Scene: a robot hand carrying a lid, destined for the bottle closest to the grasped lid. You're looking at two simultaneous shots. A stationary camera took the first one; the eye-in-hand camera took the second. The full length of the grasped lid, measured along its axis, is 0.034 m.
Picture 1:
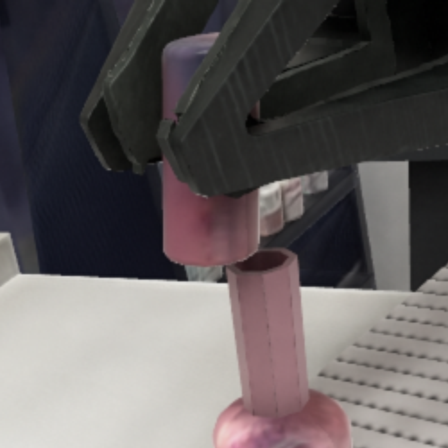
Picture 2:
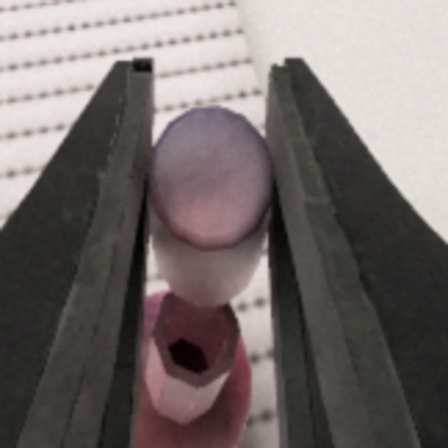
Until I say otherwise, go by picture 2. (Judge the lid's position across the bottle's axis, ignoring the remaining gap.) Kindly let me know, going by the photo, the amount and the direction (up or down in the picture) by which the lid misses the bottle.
Up, 9.8 mm
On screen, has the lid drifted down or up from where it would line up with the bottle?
Up
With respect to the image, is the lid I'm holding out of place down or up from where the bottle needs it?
up
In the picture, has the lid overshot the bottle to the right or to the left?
It has overshot to the right.
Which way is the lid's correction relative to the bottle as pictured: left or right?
Left
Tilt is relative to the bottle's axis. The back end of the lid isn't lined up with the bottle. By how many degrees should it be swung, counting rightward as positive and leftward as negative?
+4°
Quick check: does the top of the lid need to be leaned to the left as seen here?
No.
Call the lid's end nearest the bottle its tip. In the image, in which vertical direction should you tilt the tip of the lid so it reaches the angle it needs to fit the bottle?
Down
